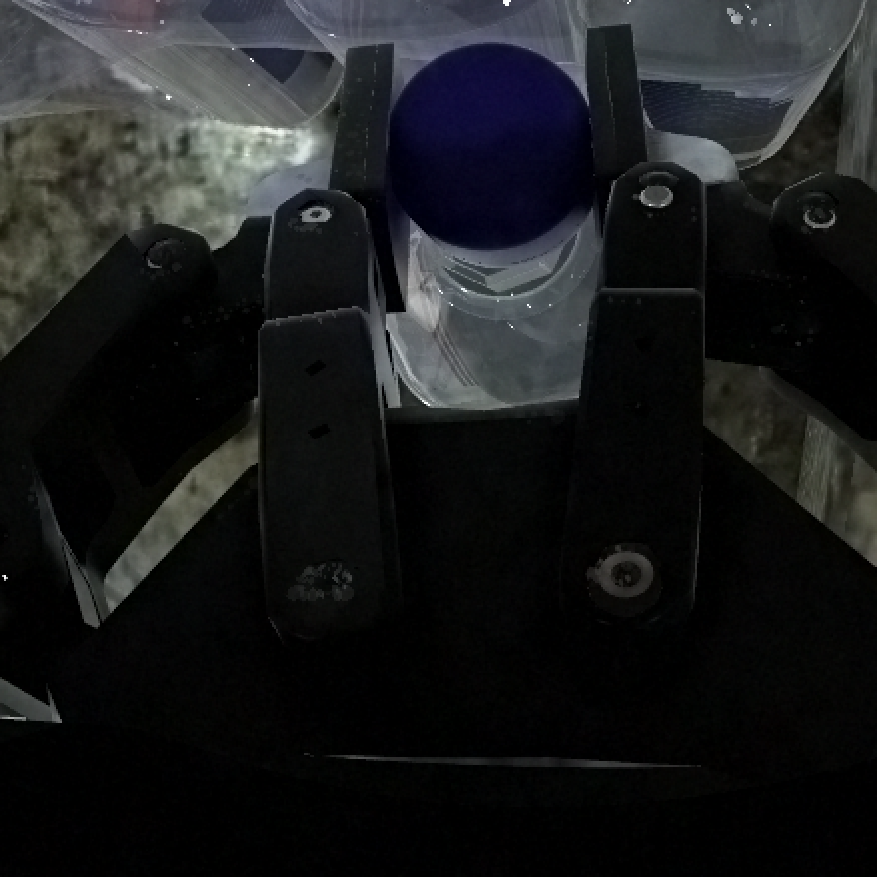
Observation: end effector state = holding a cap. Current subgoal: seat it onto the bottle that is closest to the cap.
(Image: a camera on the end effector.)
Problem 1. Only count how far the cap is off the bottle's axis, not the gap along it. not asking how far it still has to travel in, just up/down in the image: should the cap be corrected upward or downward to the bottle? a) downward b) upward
a
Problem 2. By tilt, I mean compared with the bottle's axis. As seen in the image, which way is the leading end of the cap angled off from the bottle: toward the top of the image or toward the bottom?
bottom
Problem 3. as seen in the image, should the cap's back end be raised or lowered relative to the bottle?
it should be lowered.
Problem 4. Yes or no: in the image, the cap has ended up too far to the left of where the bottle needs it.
No
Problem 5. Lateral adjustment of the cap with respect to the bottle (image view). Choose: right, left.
Left
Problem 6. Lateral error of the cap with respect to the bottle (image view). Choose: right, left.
Right
